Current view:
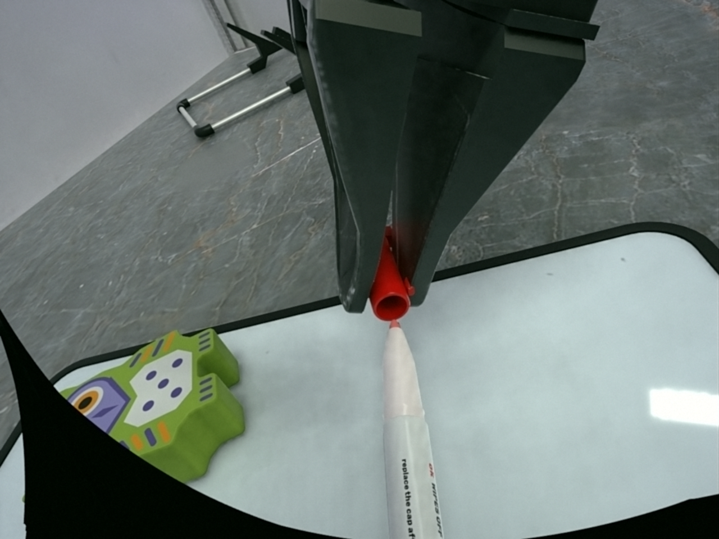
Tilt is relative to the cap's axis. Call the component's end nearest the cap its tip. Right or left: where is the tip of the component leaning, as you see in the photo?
right

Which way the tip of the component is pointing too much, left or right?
It points too much to the right.

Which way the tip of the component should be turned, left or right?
It should be turned to the left.

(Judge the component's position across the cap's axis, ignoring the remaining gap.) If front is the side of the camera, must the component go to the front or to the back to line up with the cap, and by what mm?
To the front, 1.9 mm.
